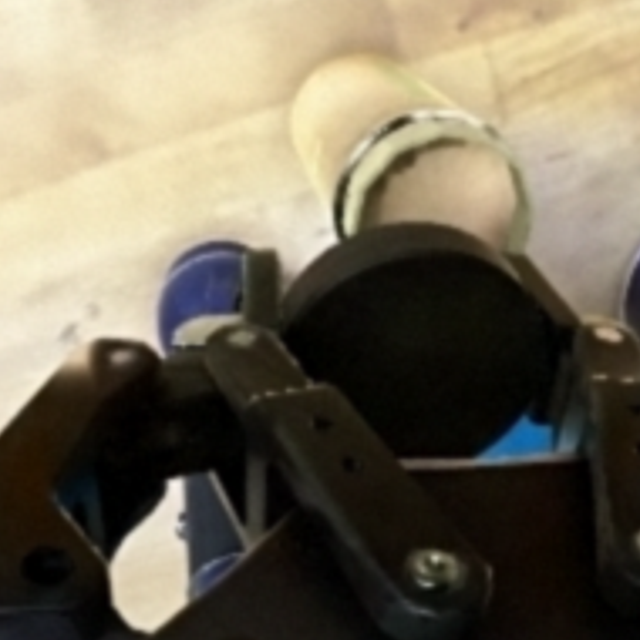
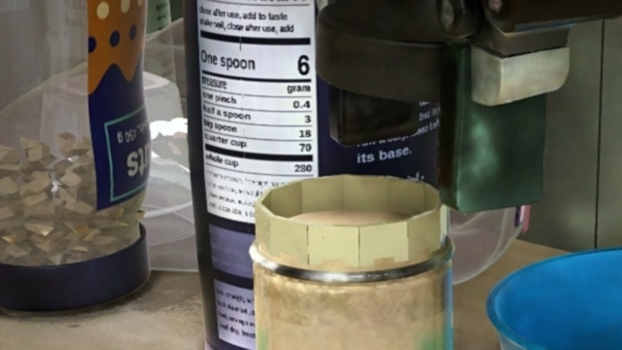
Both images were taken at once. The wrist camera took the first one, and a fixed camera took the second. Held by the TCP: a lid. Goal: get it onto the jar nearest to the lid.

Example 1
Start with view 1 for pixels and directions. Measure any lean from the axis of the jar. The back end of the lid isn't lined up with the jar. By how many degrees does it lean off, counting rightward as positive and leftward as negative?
-4°
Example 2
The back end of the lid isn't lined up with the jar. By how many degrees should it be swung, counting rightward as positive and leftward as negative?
+4°
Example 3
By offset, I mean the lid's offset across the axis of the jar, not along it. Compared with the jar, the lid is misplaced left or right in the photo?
Left
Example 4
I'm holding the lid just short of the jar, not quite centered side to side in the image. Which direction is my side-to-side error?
Leftward.
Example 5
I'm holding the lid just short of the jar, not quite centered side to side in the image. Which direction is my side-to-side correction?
Rightward.
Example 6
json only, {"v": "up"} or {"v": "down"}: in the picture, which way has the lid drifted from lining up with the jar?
{"v": "down"}
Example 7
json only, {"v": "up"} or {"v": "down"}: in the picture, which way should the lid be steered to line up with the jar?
{"v": "up"}
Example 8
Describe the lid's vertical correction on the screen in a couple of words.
Move it up
